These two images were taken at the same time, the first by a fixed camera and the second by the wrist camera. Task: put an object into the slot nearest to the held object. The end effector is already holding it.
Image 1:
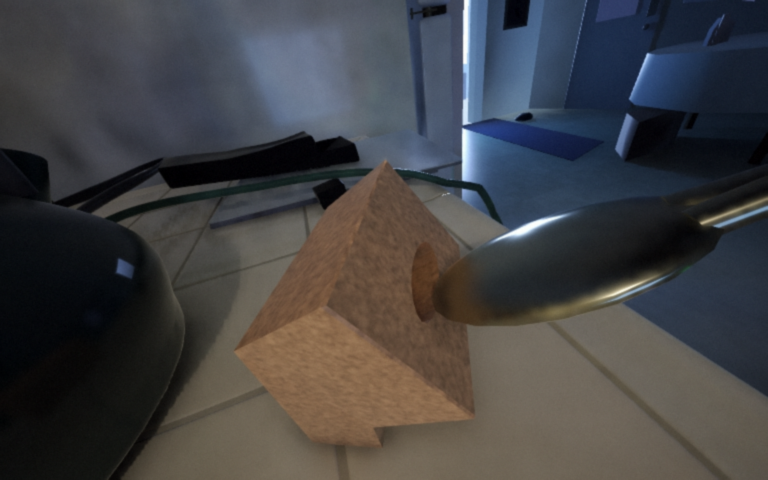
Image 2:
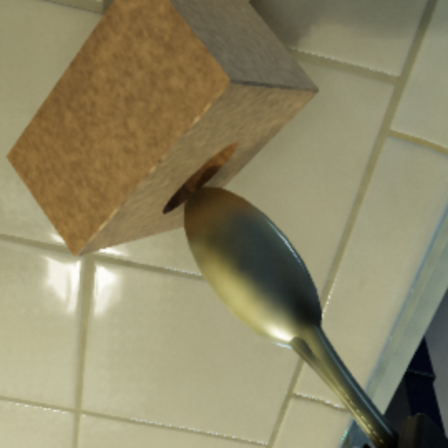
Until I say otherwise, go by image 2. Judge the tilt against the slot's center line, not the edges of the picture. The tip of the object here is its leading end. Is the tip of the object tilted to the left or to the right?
The tip is tilted to the left.
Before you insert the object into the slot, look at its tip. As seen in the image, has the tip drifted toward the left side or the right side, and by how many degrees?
The left side, 2 degrees
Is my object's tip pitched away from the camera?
No.
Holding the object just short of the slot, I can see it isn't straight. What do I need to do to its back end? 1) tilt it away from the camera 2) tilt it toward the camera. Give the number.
2
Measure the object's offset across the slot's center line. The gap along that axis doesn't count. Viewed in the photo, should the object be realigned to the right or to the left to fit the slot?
Right
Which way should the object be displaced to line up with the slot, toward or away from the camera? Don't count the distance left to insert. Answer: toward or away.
toward
